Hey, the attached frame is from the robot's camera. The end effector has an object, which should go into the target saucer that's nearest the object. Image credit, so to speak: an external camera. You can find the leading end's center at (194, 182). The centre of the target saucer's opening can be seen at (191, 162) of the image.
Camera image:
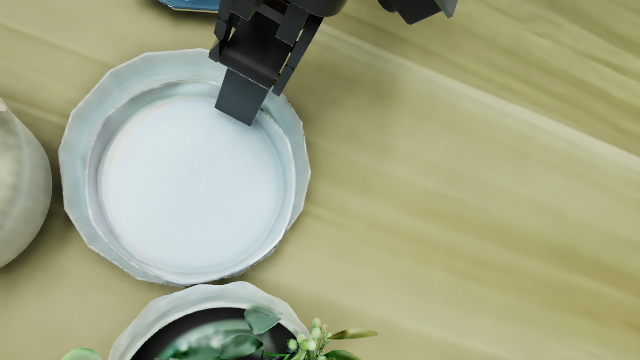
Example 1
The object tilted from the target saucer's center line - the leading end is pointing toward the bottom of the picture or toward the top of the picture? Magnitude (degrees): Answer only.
0°
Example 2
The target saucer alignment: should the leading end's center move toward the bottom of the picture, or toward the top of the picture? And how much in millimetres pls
11.8 mm up
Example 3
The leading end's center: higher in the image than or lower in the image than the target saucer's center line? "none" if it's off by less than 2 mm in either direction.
Lower
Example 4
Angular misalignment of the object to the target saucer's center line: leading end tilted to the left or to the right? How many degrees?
1° left
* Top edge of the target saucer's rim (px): (196, 49)
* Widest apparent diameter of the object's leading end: 186 px
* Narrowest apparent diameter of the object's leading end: 175 px
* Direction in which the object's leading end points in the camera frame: [-0.26, 0.15, 0.95]
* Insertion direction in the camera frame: [-0.24, 0.16, 0.96]
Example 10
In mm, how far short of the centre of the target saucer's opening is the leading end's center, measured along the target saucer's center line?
Hard to tell when looking along the axis: probably 0 to 22 mm. A side view would help.
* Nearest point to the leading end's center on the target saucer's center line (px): (191, 162)
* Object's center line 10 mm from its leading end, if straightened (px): (194, 179)
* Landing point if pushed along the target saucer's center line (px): (194, 183)
